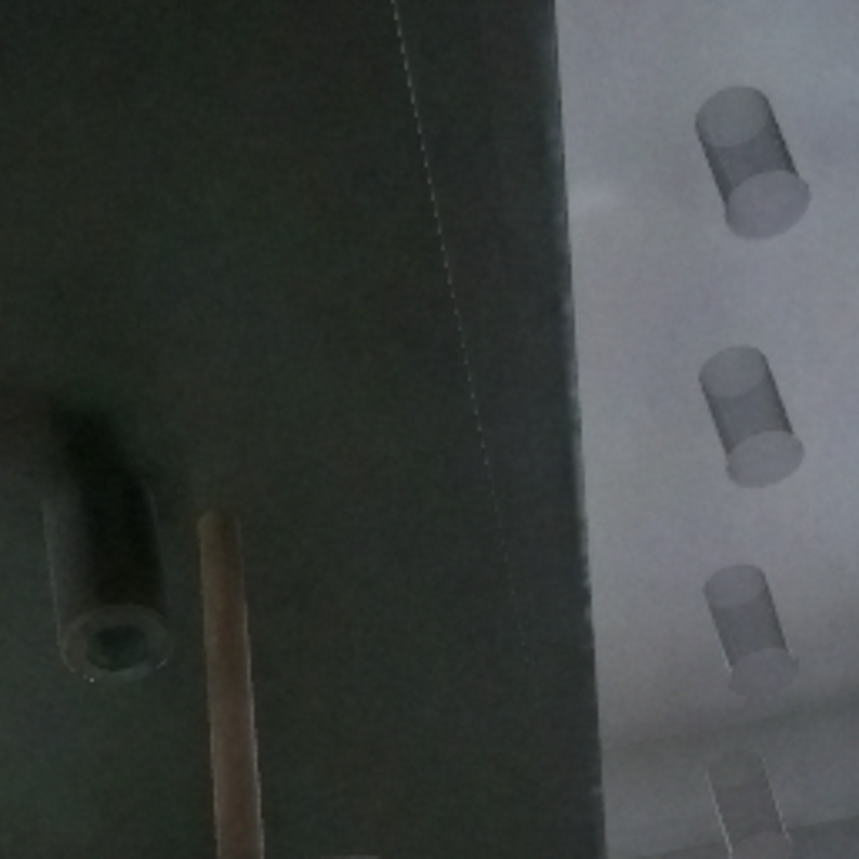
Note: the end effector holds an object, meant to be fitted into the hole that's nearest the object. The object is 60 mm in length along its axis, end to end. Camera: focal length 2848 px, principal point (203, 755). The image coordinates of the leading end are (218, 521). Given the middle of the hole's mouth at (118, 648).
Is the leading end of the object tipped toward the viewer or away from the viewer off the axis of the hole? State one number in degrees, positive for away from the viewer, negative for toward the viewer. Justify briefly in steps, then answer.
If it were straight, the object would be seen about 46° from end-on
It's seen about 42° from end-on
Its rear end leans 46 - 42 = 4° toward the viewer, so its leading end points away from the viewer
So: 4
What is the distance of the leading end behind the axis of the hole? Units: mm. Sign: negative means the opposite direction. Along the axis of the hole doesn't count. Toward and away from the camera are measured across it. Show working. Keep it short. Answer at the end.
Leading end at (218, 521), hole at (118, 648)
Gap along the axis ≈ 9.8 mm
Pushed straight in, it lands at (199, 411)
Its miss has a component of 221.1 px toward the viewer
Scale that way ≈ 10.63 px/mm
Offset = 221.1 / 10.63 = 20.8 mm
So: -20.8
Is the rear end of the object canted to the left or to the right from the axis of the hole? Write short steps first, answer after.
Leading end at (218, 521)
20 mm back along its center line: (234, 762)
If it were straight, that would be at (264, 772)
The difference has a component of 27.9 px to the left
At about 17.8 px/mm, that's 27.9 / 17.8 = 1.6 mm
Its rear end leans asin(1.6 / 20) = 5° that way, so its leading end points to the right
So: Left
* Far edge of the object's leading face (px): (220, 536)
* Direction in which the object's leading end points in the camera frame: [-0.04, -0.73, 0.68]
